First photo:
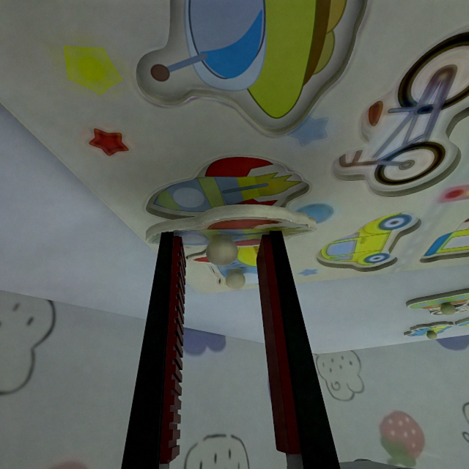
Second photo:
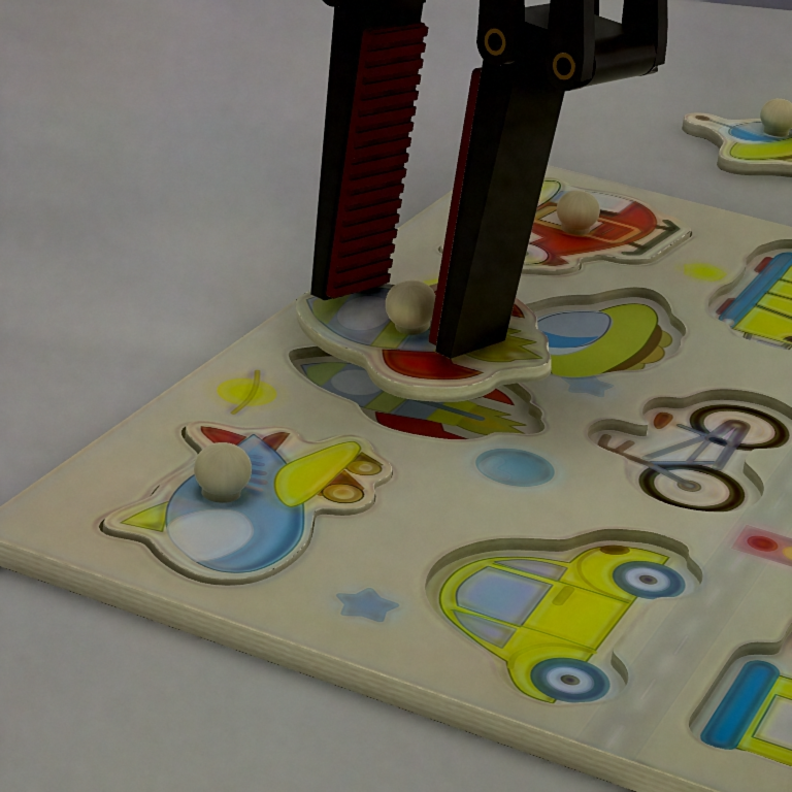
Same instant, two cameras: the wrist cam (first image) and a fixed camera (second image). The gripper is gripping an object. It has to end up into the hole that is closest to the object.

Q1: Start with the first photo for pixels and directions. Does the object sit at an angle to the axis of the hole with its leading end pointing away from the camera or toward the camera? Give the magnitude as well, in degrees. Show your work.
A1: Leading end at (228, 225)
10 mm back along its center line: (229, 248)
If it were straight, that would be at (229, 246)
The difference has a component of 2.8 px away from the camera
At about 1.12 px/mm, that's 2.8 / 1.12 = 2.5 mm
Its tail end leans asin(2.5 / 10) = 14° that way, so its leading end points toward the camera
So: Toward, 14 degrees

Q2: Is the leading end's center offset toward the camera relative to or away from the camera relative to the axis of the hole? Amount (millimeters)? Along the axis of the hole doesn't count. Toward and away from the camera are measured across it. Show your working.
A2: The first photo: leading end at (228, 225), hole at (226, 197)
The second photo: leading end at (425, 341), hole at (418, 388)
Let g be the gap along the axis, d the offset away from the first photo's camera, and s the offset to the right in the first photo
s ≈ 0.6 mm
In the first photo it looks 11.2 mm out along the axis: 0.81 g + 0.59 d = 11.2
In the second photo it looks 12.2 mm out along the axis: 0.9 g - 0.36 d - 0.25 s = 12.2
Solving: g = 13.8 mm, d = 0.1 mm
So: Away, 0.1 mm
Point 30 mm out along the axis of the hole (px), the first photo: (228, 261)
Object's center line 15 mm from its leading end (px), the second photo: (422, 292)
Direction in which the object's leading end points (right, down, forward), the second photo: [0.06, 0.79, 0.60]
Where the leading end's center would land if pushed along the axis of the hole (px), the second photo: (420, 389)
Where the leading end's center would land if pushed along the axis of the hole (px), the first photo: (227, 197)
